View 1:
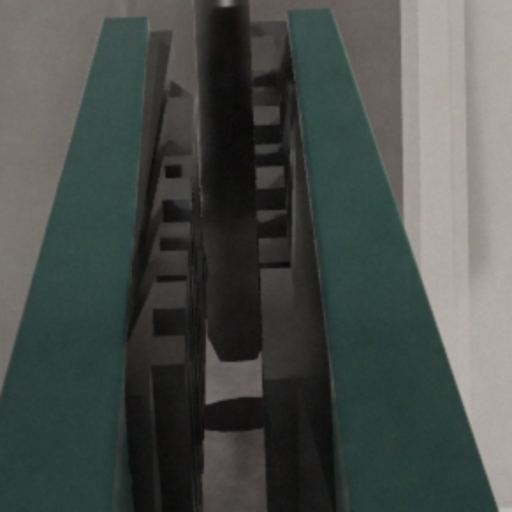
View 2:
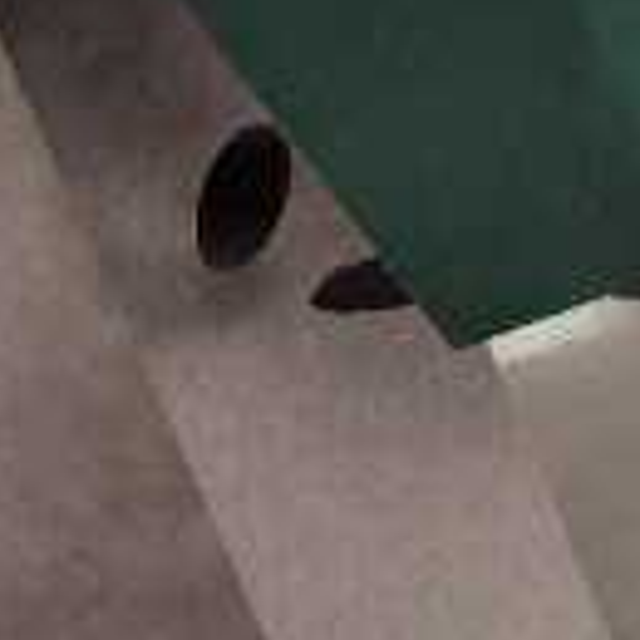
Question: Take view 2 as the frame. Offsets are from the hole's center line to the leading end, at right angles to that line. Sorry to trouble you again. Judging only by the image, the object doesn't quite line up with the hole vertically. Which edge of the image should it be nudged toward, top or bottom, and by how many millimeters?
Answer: Top, 5 mm
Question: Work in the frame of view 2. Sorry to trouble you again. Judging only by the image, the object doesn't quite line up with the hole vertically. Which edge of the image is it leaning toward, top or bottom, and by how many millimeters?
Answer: Bottom, 5 mm
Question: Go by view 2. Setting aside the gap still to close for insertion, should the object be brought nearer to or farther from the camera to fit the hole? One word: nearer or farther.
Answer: nearer
